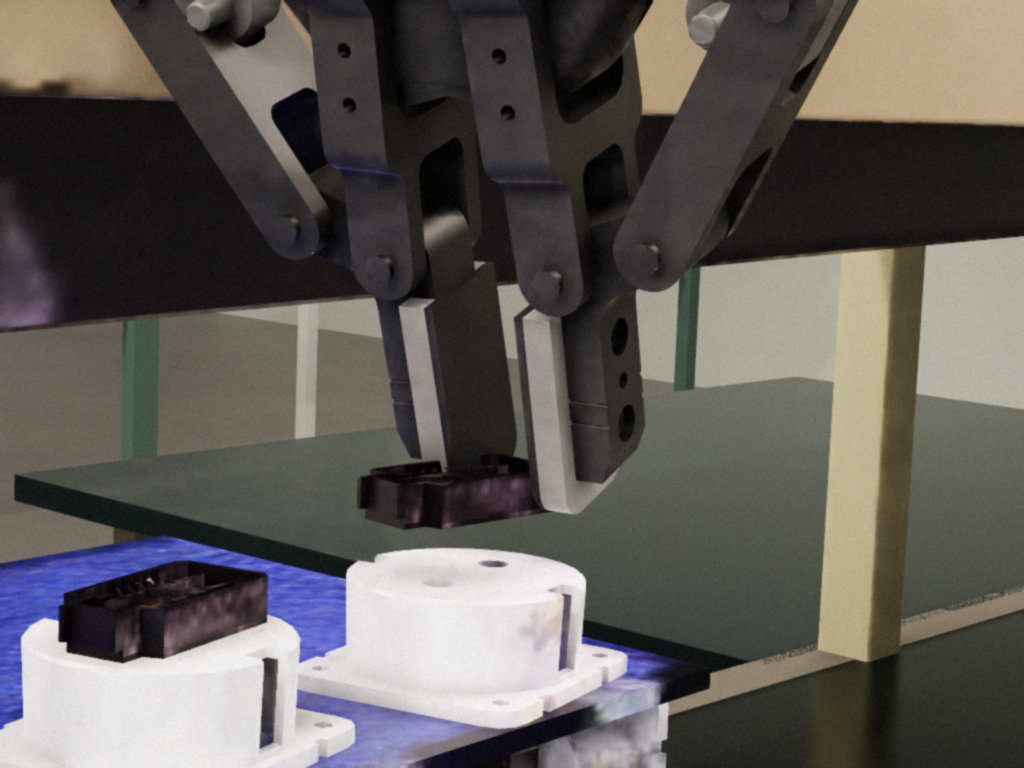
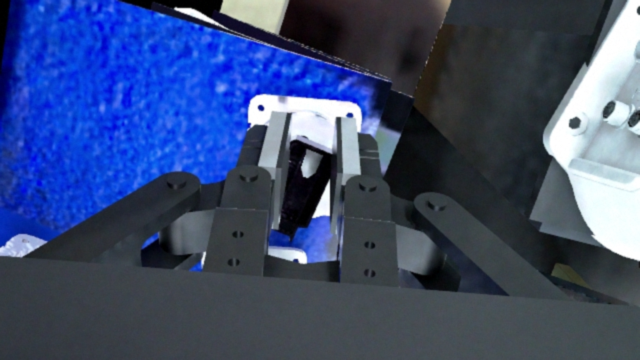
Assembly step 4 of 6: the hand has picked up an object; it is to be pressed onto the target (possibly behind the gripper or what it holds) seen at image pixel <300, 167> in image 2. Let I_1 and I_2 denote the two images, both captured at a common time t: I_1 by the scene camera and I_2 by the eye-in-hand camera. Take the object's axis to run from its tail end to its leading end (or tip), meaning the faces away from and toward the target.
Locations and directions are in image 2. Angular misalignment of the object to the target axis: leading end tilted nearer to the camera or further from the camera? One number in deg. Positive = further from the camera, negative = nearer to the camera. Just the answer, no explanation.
-0.6
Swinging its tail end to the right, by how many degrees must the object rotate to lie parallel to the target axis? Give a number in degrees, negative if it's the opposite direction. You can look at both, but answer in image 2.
-0.3
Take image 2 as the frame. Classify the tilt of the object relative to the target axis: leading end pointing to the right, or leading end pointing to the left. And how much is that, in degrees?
Left, 0.3°
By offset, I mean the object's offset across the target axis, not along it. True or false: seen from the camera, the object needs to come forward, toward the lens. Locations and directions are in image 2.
True
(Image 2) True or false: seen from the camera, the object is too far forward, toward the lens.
False
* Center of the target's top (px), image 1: (466, 573)
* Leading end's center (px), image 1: (457, 512)
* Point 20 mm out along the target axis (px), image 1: (470, 459)
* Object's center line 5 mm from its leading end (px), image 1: (458, 483)
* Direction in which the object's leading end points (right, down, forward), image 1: [-0.04, 0.99, 0.15]
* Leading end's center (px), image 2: (297, 184)
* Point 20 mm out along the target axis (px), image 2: (298, 182)
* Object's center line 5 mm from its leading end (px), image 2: (297, 188)
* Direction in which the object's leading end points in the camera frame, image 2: [0.00, -0.29, 0.96]
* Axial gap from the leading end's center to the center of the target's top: 11.3 mm
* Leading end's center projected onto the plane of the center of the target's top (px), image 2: (298, 175)
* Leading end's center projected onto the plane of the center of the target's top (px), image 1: (455, 576)
